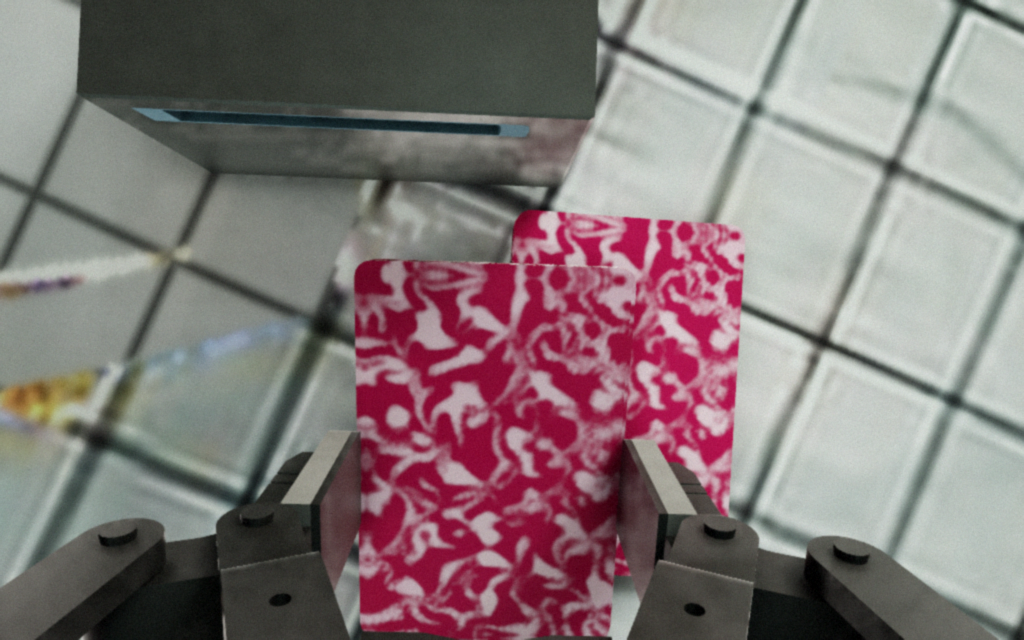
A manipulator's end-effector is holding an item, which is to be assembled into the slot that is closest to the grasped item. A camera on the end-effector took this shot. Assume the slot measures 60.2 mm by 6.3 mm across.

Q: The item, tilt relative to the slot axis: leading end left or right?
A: left

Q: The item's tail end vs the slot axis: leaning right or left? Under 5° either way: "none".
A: none

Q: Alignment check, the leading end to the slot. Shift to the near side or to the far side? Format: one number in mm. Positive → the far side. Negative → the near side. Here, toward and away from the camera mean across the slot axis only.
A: -13.5
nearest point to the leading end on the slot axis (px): (331, 245)
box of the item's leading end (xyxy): [358, 255, 631, 267]
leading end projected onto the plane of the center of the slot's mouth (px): (501, 154)

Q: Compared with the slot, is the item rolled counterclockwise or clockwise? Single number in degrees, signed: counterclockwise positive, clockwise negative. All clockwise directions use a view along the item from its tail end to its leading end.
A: 0
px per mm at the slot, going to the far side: 1.7
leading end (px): (497, 261)
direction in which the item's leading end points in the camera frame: [0.04, -0.98, -0.22]

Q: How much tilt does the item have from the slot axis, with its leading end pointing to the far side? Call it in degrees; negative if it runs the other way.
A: -14

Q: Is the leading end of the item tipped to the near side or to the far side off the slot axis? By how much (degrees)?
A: near side, 14°
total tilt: 14°
